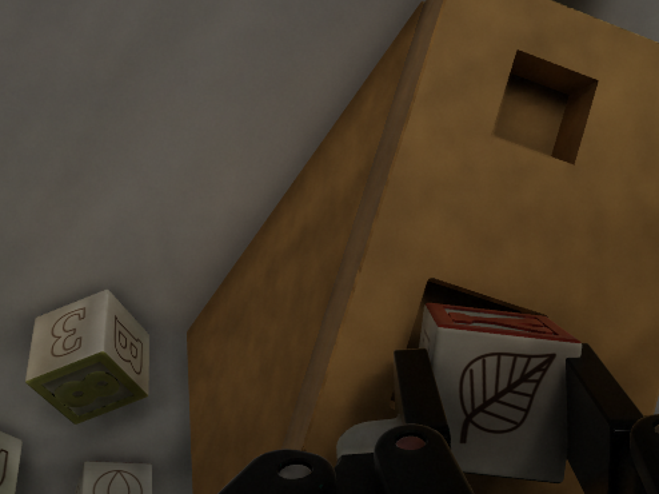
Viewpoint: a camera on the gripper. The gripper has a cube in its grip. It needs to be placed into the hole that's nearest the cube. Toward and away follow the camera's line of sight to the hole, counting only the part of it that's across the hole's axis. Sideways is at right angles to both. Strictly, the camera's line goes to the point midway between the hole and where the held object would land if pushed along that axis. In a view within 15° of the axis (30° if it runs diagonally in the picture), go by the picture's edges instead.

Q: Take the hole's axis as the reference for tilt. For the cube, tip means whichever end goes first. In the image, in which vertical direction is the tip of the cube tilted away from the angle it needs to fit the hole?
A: Up
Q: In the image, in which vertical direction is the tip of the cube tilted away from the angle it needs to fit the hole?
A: Up
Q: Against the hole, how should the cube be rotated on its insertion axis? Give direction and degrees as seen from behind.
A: Clockwise 12°
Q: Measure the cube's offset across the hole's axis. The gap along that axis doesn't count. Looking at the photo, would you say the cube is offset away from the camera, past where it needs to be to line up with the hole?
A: Yes
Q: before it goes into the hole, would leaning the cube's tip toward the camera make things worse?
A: no
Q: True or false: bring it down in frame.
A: False
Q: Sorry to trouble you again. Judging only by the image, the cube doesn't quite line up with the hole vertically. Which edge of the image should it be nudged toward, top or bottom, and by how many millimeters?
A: Top, 1.4 mm
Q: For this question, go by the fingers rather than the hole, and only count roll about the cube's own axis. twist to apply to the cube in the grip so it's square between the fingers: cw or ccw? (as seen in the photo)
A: ccw
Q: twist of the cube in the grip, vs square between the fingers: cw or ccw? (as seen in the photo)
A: cw
